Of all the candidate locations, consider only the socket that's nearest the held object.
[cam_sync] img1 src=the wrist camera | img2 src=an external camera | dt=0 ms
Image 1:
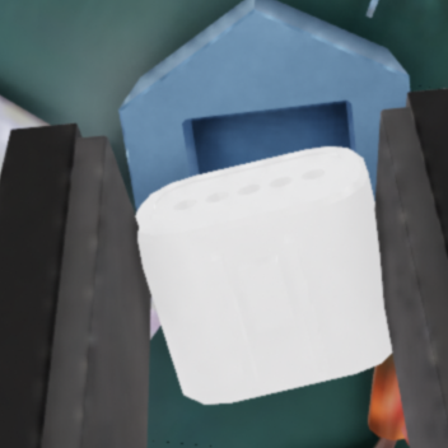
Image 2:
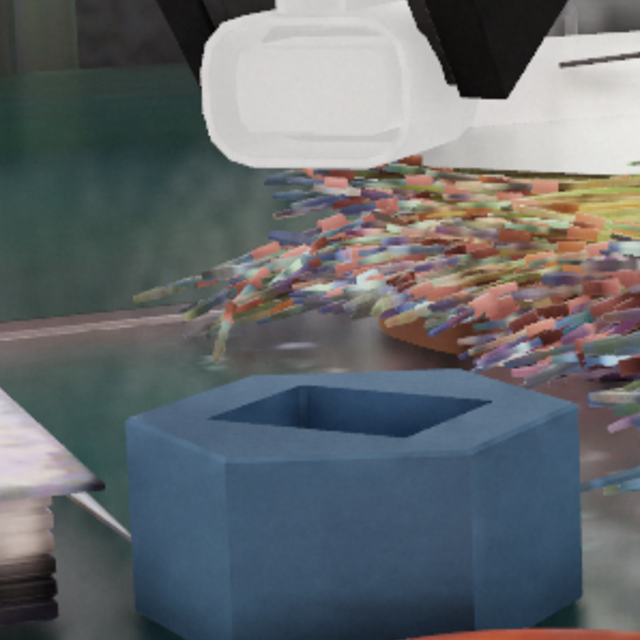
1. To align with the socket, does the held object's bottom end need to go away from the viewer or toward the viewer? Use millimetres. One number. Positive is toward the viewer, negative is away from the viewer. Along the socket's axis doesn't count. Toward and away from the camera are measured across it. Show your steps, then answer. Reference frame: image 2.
Image 2: leading end at (346, 156), socket at (351, 410)
Image 1: leading end at (269, 236), socket at (274, 172)
Let g be the gap along the axis, d the offset away from image 2's camera, and s the offset to the right in image 2
s ≈ 0.6 mm
In image 2 it looks 32.8 mm out along the axis: 0.98 g + 0.21 d = 32.8
In image 1 it looks 8.9 mm out along the axis: 0.33 g - 0.76 d - 0.56 s = 8.9
Solving: g = 33.0 mm, d = 2.2 mm
Answer: 2.2
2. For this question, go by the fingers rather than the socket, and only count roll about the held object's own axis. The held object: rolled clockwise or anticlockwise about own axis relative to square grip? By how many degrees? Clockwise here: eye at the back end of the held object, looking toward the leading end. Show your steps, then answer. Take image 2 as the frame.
Across its leading end, its midline runs from (264, 155) to (429, 157)
Square in the fingers, that would run from (271, 153) to (423, 159)
So it's rolled about 8° anticlockwise
Answer: 8 deg anticlockwise
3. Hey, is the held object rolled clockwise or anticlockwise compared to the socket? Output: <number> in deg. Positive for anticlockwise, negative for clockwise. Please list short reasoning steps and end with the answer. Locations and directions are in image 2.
Across its leading end, its midline runs from (264, 155) to (429, 157)
Matched to the socket, that would run from (269, 154) to (425, 158)
So it's rolled about 7° anticlockwise
Answer: 7
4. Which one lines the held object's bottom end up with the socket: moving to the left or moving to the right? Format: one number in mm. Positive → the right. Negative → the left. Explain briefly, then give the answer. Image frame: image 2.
Leading end at (346, 156), socket at (351, 410)
Gap along the axis ≈ 33.0 mm
Pushed straight in, it lands at (355, 406)
Its miss has a component of 4.8 px to the right
Scale that way ≈ 7.6 px/mm
Offset = 4.8 / 7.6 = 0.6 mm
Answer: -0.6
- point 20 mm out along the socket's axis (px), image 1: (275, 215)
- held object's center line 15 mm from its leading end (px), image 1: (270, 289)
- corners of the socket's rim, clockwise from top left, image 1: (181, 119), (351, 99), (363, 222), (200, 242)
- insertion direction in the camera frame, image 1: [-0.05, -0.25, 0.97]
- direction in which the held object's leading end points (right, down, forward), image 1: [-0.06, -0.27, 0.96]
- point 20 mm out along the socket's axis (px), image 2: (345, 258)
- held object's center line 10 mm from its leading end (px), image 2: (342, 79)
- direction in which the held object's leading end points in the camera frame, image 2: [0.05, 0.98, 0.17]
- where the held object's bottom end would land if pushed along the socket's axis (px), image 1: (268, 160)
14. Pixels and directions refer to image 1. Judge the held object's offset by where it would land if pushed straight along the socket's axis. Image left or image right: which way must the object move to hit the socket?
Image right
